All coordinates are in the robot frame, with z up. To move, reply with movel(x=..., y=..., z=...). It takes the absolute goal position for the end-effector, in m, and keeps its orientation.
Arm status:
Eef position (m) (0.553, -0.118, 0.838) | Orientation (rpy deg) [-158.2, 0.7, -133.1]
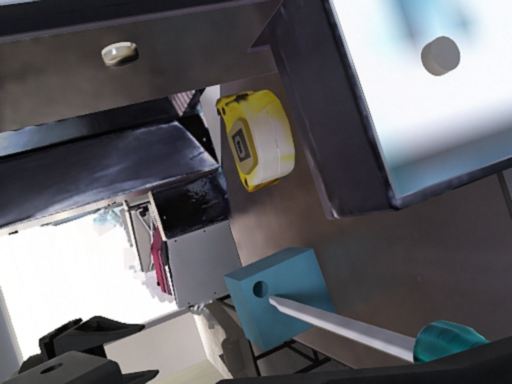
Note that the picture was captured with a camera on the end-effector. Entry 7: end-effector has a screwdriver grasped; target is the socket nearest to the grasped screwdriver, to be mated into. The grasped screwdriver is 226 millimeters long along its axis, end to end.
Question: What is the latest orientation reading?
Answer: [-158.2, 0.7, -133.1]
